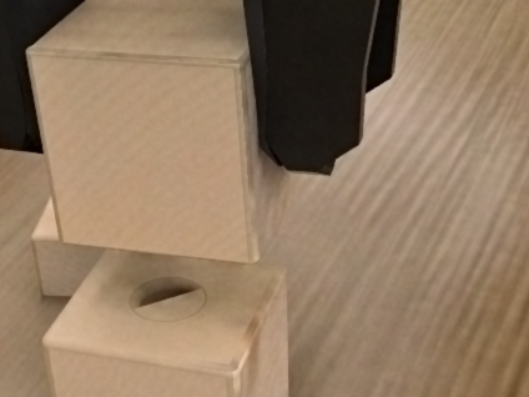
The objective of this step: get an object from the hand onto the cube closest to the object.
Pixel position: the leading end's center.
(190, 206)
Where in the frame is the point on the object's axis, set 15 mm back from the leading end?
(180, 114)
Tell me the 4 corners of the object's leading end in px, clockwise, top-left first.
(135, 154), (316, 170), (256, 267), (55, 245)
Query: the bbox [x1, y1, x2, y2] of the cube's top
[36, 236, 291, 372]
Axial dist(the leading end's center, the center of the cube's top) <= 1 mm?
No
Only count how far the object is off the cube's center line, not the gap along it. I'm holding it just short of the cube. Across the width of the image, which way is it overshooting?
To the right.
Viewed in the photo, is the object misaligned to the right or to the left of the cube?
Right
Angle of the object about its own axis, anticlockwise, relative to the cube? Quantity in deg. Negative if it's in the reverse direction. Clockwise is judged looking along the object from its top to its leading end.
-1
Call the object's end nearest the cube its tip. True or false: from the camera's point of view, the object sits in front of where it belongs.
False
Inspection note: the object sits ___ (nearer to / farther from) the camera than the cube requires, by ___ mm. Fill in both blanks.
Farther from, 4.0 mm
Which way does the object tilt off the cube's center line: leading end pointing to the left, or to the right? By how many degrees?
2 degrees right
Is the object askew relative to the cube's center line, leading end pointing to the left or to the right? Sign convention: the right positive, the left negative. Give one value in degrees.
2
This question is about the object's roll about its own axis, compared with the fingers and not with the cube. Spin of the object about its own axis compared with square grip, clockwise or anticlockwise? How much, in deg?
2 degrees clockwise
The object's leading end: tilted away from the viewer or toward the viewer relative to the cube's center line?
Toward
